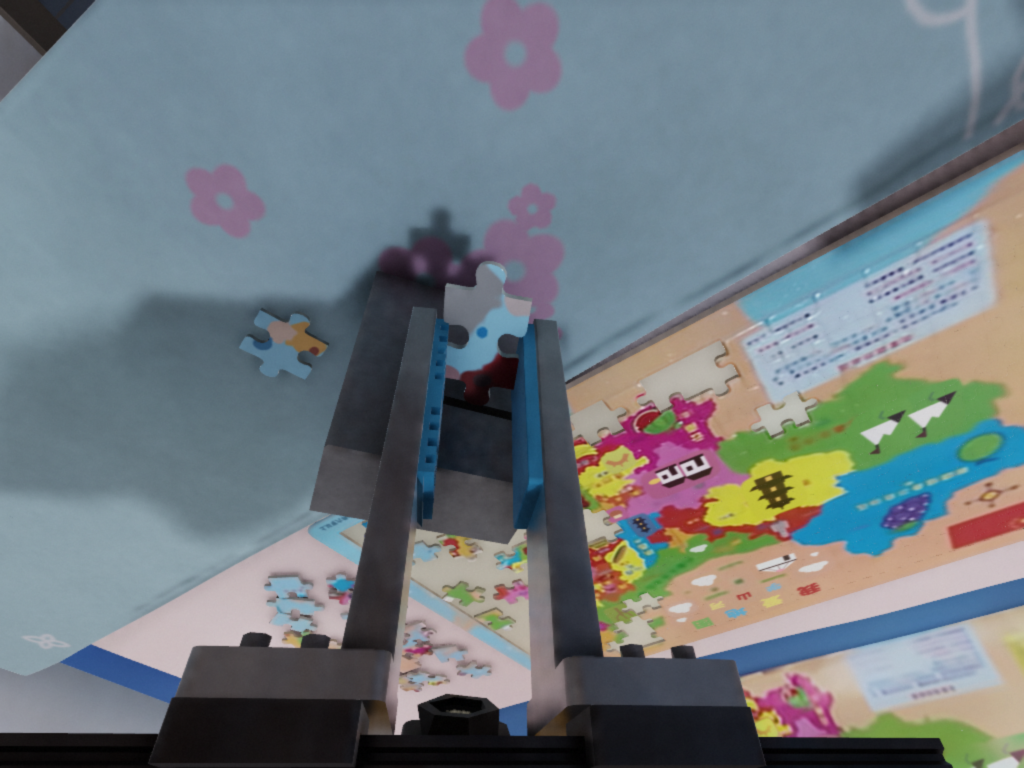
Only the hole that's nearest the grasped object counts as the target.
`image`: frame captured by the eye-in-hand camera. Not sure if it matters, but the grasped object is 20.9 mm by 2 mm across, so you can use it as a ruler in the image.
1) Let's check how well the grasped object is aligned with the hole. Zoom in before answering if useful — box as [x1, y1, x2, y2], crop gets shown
[380, 210, 640, 470]
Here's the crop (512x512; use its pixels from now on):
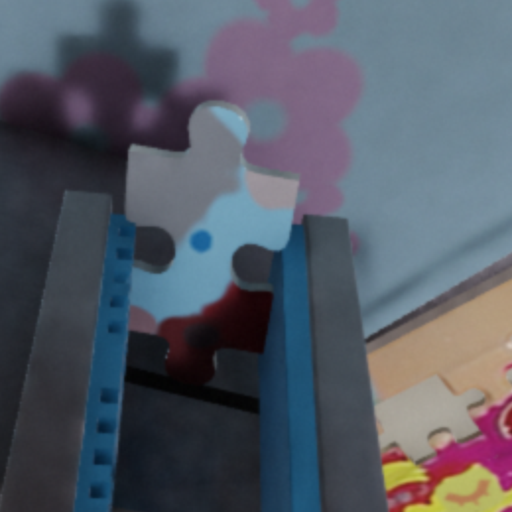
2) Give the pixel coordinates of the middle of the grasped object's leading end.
(188, 380)
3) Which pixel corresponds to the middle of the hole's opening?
(193, 390)
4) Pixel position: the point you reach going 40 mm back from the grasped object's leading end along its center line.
(220, 118)
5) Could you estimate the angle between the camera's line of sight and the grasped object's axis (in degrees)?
51°
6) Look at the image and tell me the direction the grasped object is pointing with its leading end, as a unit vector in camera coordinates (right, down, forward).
[-0.13, 0.79, 0.60]
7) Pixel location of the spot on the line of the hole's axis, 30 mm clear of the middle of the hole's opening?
(270, 224)
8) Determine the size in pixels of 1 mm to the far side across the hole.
4.4
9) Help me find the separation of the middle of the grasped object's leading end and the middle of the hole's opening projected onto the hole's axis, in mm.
3 mm
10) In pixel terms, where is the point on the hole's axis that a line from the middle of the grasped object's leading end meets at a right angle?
(200, 375)
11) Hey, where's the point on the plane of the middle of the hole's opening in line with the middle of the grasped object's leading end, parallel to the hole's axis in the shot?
(181, 396)
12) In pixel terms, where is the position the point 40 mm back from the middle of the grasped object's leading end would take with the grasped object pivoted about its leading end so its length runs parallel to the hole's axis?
(298, 141)
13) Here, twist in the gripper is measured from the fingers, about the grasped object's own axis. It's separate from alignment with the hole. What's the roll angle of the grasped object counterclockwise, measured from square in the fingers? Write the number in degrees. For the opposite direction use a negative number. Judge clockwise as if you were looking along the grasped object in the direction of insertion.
-9
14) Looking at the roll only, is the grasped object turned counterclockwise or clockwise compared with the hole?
clockwise
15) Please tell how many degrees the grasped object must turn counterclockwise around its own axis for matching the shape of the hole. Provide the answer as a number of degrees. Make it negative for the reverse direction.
11
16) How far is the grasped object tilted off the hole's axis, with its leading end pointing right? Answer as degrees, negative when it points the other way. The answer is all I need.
14
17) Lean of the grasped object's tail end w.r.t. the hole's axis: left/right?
left
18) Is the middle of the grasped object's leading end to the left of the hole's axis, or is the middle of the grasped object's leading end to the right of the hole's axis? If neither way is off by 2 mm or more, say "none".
none
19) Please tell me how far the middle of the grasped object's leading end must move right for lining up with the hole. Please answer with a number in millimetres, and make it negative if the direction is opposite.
1
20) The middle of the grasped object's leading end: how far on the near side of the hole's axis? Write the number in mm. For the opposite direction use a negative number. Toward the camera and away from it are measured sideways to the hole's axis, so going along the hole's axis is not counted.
2
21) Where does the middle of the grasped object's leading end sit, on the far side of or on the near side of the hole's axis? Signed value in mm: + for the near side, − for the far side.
2
